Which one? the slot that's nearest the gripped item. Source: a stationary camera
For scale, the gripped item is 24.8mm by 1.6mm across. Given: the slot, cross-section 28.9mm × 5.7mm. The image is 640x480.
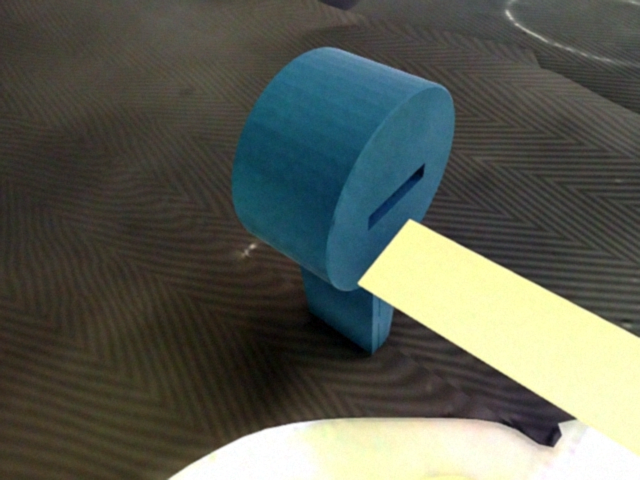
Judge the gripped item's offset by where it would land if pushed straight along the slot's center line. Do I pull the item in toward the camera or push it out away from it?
Push it out away from the camera, 10 mm.

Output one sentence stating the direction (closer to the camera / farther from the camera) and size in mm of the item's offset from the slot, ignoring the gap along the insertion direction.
The item is 10 mm closer to the camera.

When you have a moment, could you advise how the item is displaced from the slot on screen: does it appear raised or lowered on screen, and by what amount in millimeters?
Lowered, 15 mm

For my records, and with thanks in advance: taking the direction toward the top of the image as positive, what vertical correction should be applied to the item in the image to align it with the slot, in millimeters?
+15 mm

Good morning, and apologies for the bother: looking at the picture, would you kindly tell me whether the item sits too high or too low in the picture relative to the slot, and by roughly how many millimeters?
Too low, by 15 mm

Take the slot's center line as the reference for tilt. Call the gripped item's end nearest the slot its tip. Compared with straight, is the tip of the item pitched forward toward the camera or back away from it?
The tip is pitched forward toward the camera.
